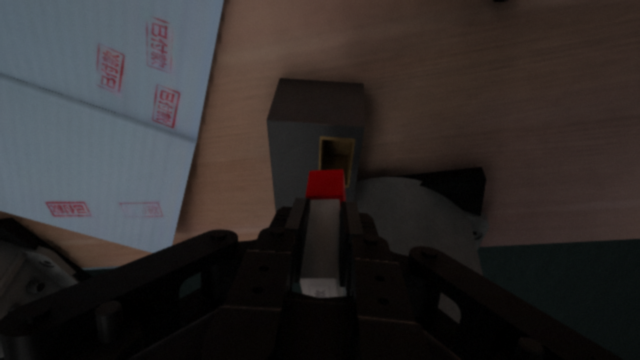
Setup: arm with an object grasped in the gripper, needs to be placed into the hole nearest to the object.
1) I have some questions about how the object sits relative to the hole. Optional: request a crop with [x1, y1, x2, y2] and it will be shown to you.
[200, 50, 510, 360]
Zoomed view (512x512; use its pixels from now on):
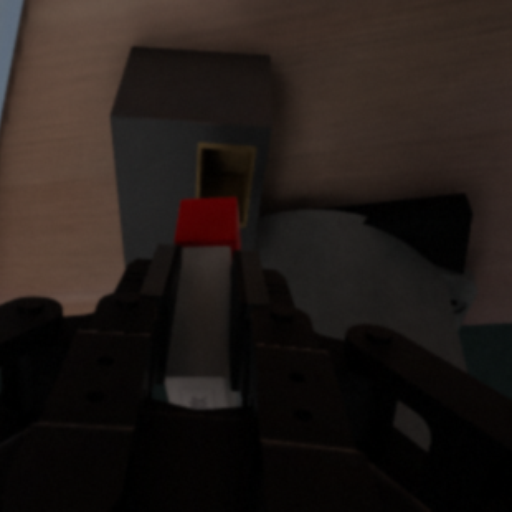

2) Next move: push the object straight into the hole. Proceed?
Not yet. Tilt the object's back end 6 deg to the far side, pivoting on its leading end. Twist it 8 deg clockwise, as seen from its back end. Shift the object 2 mm right and 10 mm to the far side. Then push it straight in.

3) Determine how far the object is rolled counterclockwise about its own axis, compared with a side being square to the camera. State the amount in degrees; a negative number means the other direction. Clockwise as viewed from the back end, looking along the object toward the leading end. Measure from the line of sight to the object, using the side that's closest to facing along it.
8

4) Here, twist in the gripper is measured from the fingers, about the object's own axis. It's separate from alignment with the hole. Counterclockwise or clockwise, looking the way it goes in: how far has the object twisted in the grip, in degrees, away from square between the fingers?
counterclockwise, 9 degrees
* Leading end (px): (213, 241)
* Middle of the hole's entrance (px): (223, 187)
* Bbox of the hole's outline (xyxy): [197, 148, 252, 223]
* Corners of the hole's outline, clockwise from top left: (201, 148), (252, 151), (243, 223), (197, 219)
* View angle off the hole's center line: 43 deg
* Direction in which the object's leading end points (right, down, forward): [0.07, -0.63, 0.78]
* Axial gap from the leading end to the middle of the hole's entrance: 38 mm
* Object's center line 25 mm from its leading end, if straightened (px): (209, 301)
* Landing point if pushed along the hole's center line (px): (219, 167)
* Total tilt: 7 deg
